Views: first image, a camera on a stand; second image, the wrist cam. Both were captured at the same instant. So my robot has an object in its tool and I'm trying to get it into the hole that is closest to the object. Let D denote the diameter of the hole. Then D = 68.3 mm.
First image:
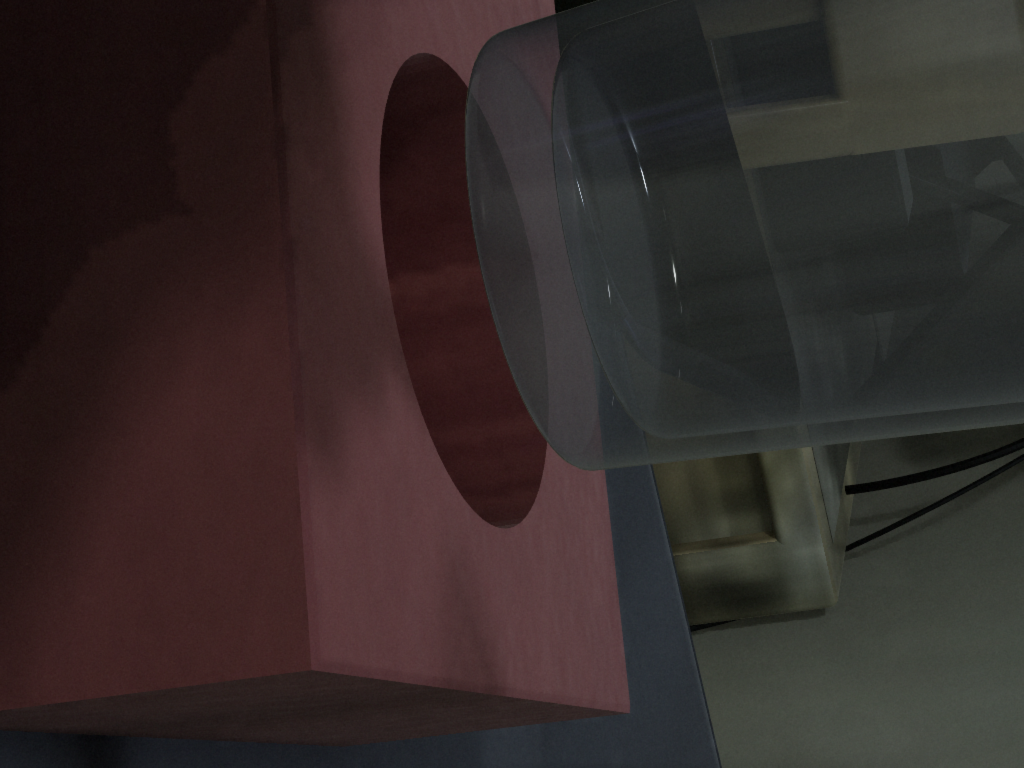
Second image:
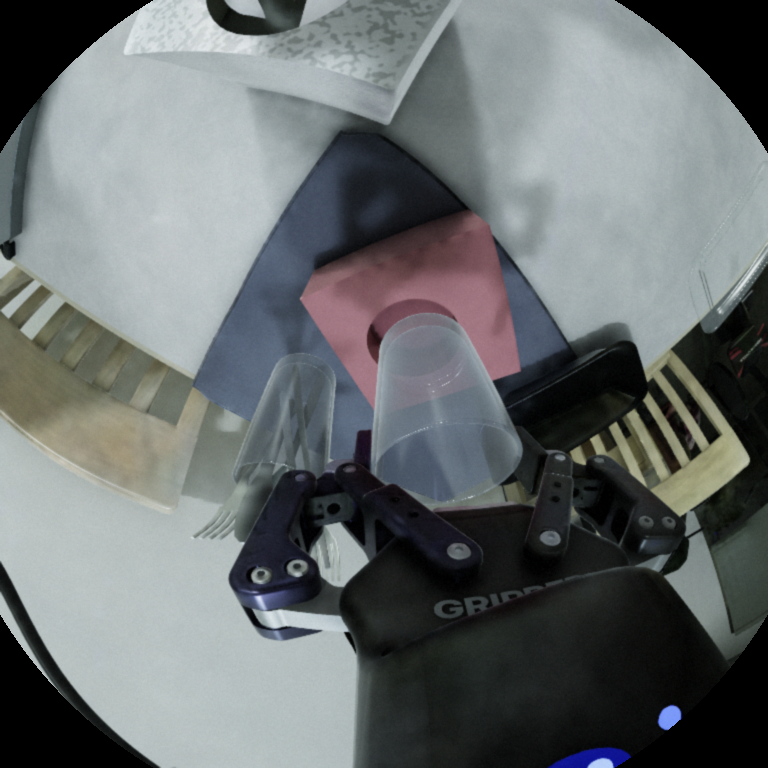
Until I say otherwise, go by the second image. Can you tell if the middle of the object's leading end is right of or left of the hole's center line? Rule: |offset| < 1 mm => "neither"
right
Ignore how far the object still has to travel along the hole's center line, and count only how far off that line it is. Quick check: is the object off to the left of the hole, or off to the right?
It's off to the right.
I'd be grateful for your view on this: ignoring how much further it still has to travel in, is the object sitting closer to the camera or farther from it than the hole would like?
farther
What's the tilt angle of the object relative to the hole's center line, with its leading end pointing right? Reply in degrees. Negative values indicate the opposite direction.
-1
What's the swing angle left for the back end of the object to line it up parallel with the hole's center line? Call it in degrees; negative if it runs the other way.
1
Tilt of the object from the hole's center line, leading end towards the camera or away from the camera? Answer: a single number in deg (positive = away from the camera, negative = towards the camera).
0
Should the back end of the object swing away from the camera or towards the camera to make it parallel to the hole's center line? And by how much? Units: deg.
0°
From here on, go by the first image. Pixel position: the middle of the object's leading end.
(538, 254)
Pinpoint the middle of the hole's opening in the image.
(473, 290)
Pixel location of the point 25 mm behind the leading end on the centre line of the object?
(706, 219)
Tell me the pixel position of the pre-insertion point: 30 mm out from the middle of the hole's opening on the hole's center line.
(676, 252)
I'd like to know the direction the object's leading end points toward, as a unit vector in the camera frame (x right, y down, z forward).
[-0.94, 0.18, 0.29]
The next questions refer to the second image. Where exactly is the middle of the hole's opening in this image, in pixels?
(414, 341)
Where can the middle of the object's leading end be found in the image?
(424, 351)
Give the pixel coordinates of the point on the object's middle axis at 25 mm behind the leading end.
(429, 374)
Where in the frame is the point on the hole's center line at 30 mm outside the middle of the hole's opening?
(418, 367)
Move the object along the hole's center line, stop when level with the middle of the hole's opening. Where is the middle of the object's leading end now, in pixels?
(423, 344)
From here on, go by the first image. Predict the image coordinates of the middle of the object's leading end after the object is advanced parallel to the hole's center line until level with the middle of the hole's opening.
(482, 265)
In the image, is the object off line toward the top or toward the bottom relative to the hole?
Toward the top
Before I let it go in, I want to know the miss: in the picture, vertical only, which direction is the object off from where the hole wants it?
Up
